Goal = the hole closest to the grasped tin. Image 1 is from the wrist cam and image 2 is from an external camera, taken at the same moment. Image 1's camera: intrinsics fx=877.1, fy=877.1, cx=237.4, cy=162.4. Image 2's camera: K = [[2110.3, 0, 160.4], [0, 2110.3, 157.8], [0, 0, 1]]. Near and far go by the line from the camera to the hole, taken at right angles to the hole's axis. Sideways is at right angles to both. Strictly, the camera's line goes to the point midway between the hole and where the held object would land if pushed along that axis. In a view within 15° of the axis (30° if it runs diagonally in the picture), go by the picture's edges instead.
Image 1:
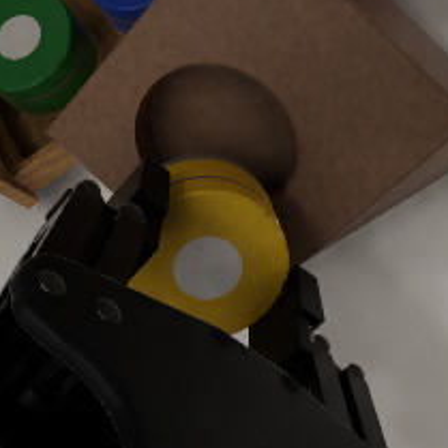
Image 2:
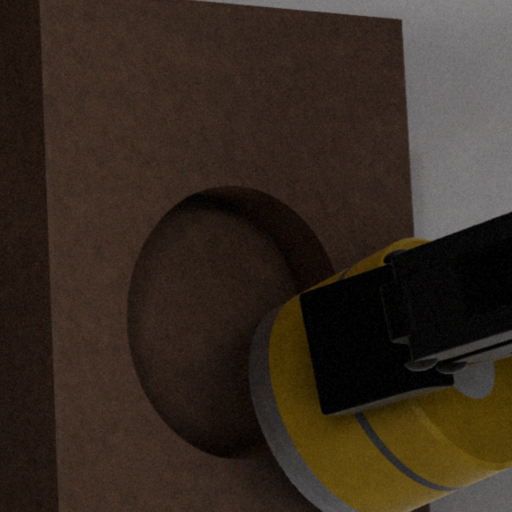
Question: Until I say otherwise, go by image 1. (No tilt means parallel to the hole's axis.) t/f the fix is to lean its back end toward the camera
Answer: false
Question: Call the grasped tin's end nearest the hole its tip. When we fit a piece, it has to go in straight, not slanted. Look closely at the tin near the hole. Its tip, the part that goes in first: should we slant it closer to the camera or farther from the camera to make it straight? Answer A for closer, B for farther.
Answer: A
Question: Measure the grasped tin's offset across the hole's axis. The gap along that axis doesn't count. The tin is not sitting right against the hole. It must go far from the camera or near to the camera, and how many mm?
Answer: Near to the camera, by 16.8 mm.
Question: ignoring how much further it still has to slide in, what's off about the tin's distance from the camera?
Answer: it's too far
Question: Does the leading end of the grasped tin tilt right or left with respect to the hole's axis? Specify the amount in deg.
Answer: Left, 15 degrees
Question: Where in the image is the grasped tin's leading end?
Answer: (199, 222)
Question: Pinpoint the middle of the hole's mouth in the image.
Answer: (214, 144)
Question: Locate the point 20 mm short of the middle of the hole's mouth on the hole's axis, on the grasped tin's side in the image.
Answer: (189, 178)
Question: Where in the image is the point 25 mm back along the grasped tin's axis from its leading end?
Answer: (207, 264)
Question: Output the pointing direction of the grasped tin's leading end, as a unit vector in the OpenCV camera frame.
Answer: [-0.11, -0.33, 0.94]
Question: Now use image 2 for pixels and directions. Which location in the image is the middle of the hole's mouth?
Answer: (239, 321)
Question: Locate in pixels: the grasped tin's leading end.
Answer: (330, 413)
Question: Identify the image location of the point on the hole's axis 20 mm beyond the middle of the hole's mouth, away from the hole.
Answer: (319, 314)
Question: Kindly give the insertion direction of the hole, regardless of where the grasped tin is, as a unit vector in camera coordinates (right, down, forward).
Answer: [-0.58, 0.12, 0.81]
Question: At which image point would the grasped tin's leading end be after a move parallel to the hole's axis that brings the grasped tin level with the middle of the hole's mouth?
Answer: (297, 414)
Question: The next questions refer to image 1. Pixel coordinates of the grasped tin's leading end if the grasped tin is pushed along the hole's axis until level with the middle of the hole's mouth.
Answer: (209, 207)
